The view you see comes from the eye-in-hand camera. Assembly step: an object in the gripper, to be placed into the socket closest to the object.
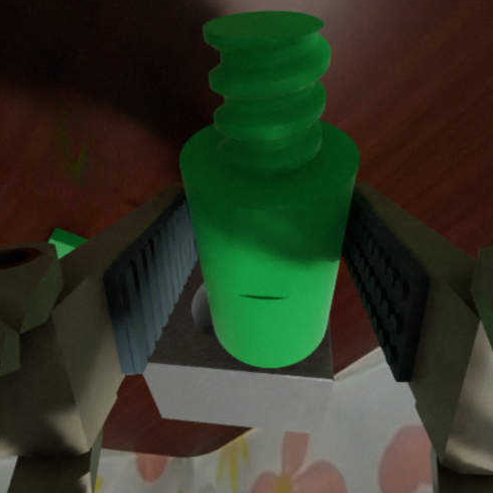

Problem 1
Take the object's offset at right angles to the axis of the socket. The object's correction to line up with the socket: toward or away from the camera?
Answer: Away
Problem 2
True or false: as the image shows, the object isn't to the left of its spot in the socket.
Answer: True
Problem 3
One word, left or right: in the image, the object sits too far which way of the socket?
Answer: right
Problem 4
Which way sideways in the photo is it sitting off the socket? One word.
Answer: right
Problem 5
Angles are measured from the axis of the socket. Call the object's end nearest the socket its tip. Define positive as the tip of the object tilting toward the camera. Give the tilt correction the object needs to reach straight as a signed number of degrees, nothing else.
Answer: 3.1
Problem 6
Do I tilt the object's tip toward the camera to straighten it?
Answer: Yes.
